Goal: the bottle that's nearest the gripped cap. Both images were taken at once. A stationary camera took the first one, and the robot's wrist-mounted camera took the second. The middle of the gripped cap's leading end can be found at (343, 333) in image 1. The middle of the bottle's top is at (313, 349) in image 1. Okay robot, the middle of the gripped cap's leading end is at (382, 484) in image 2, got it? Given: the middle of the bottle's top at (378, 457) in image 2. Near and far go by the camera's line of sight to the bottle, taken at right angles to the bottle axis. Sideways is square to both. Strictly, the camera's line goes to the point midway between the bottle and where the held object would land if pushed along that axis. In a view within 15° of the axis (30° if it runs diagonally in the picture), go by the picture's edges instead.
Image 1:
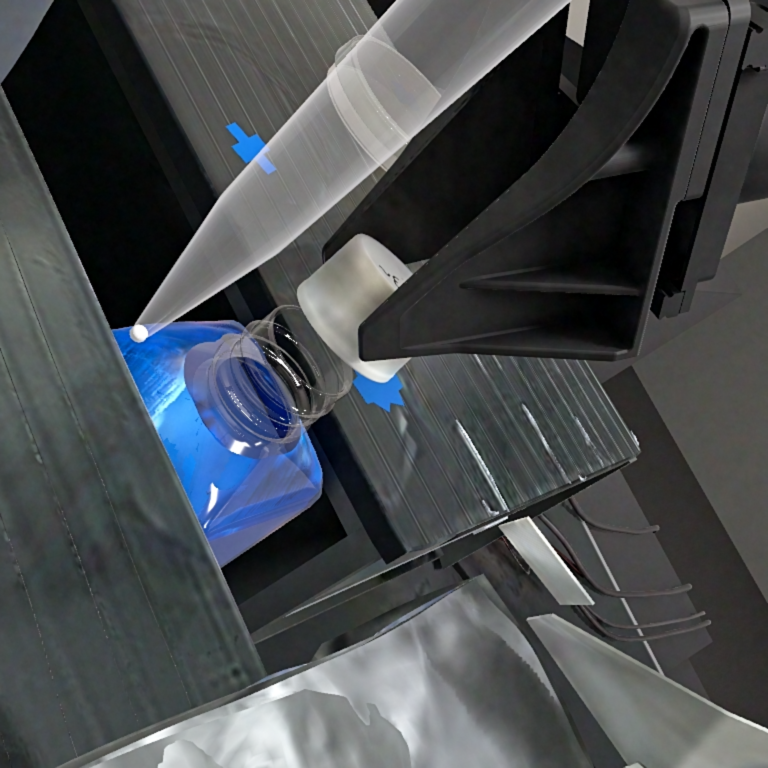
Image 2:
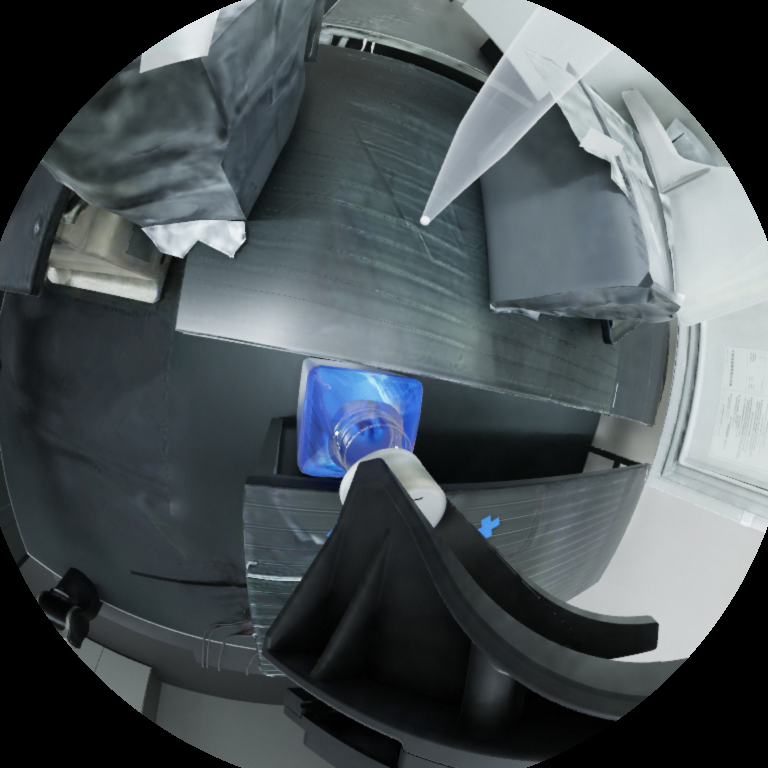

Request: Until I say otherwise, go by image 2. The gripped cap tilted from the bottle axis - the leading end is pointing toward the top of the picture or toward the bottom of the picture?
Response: Up
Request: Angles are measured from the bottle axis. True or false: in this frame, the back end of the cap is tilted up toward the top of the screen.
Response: False
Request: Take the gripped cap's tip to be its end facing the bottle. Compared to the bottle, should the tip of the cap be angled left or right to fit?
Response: Right.
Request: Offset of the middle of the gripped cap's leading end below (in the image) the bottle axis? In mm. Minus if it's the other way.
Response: 12
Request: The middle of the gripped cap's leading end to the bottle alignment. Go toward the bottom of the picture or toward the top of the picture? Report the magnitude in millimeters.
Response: Up, 12 mm
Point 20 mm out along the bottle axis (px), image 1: (357, 313)
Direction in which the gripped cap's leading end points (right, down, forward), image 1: [-0.71, 0.64, 0.30]
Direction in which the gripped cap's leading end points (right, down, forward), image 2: [-0.38, -0.35, 0.85]
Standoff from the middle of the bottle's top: 5 mm
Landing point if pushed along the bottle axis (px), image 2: (378, 479)
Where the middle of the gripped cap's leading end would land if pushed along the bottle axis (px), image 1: (333, 342)
